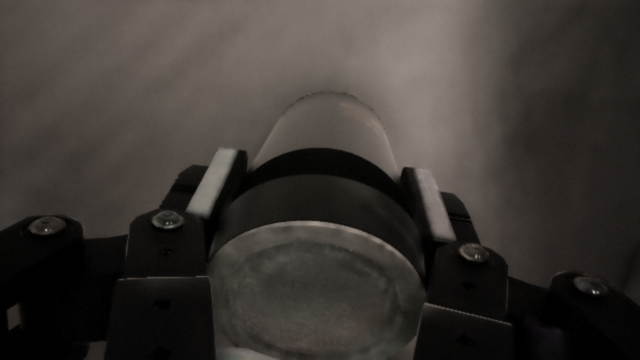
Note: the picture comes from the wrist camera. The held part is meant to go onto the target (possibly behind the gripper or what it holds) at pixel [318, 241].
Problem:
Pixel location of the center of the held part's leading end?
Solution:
(317, 255)
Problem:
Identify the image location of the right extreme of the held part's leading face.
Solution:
(421, 268)
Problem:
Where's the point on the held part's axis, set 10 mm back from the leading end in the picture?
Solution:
(313, 294)
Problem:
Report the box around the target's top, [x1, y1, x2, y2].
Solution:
[222, 147, 415, 327]
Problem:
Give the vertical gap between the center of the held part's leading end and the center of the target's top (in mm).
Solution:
8.8 mm
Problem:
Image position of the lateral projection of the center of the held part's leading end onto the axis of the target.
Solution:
(315, 257)
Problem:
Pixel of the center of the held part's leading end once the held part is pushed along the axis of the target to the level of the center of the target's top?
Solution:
(320, 239)
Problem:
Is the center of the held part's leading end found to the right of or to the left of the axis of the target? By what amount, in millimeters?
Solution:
Right, 0.3 mm
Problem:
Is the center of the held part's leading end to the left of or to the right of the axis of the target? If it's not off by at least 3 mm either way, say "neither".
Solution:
neither
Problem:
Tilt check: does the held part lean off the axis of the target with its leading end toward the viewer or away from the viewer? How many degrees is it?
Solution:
Toward, 23°
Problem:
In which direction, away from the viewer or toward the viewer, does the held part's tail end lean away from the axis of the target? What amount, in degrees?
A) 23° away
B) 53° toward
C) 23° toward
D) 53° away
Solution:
A
